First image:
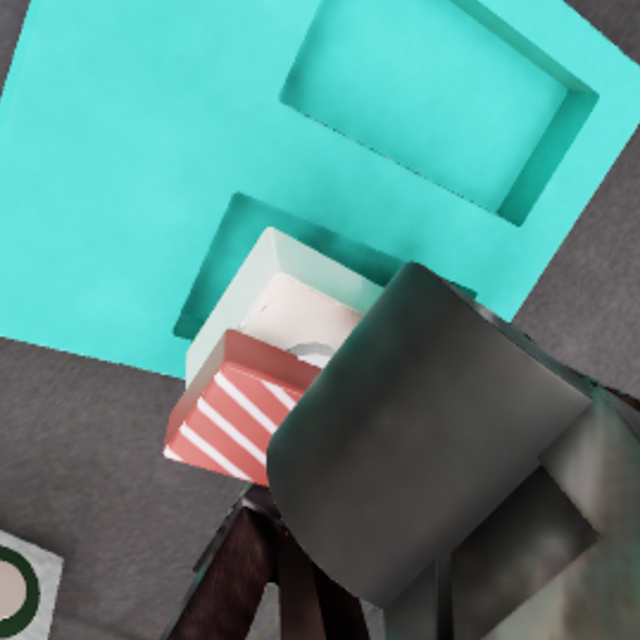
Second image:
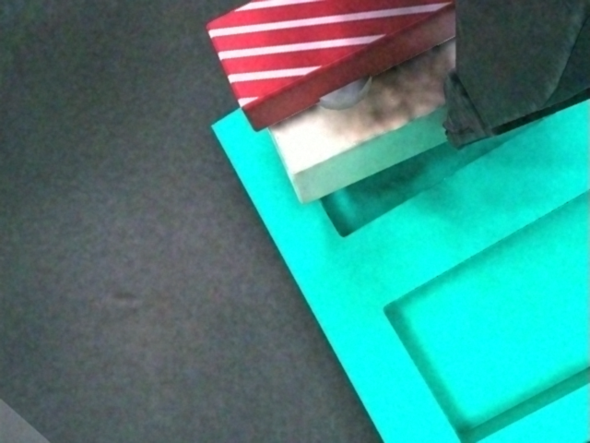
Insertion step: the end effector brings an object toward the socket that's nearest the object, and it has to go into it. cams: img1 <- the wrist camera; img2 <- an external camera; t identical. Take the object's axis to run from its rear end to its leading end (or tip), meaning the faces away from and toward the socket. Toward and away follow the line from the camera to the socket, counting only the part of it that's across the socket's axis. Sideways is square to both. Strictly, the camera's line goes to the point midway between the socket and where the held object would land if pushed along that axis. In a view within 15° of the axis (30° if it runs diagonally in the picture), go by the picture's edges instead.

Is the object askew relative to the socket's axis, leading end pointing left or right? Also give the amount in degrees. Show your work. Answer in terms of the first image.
Leading end at (357, 350)
10 mm back along its center line: (366, 377)
If it were straight, that would be at (371, 374)
The difference has a component of 5.7 px left
At about 4.45 px/mm, that's 5.7 / 4.45 = 1.3 mm
Its rear end leans asin(1.3 / 10) = 7° that way, so its leading end points right
Final answer: Right, 7°

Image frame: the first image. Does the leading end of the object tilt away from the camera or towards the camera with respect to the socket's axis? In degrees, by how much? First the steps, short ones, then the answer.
If it were straight, the object would be seen about 38° from end-on
It's seen about 39° from end-on
Its rear end leans 39 - 38 = 1° away from the camera, so its leading end points towards the camera
Final answer: Towards, 1°

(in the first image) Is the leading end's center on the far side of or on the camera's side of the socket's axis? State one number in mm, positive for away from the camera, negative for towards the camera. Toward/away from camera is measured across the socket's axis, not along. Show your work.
The first image: leading end at (357, 350), socket at (338, 312)
The second image: leading end at (407, 88), socket at (423, 109)
Let g be the gap along the axis, d the offset away from the first image's camera, and s the offset to the right in the first image
s ≈ -0.7 mm
In the first image it looks 10.3 mm out along the axis: 0.55 g + 0.83 d = 10.3
In the second image it looks -4.4 mm across the axis (right is positive): -1.0 d = -4.4
Solving: g = 12.1 mm, d = 4.4 mm
Final answer: 4.4

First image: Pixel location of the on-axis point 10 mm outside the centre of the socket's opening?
(350, 332)

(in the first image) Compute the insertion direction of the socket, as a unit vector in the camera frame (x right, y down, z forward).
[-0.30, -0.42, 0.86]

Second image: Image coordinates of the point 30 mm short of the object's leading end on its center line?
(409, 5)

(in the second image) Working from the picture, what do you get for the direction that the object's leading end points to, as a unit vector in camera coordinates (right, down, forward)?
[0.20, 0.28, 0.94]

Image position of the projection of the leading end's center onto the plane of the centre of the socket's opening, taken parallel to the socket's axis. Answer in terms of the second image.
(407, 106)

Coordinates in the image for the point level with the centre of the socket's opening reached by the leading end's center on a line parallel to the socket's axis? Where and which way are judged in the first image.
(343, 325)

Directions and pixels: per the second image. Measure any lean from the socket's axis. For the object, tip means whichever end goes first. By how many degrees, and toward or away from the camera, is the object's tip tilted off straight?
7 degrees, toward the camera.

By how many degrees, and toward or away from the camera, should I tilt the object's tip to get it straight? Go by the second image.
7 degrees, away from the camera.
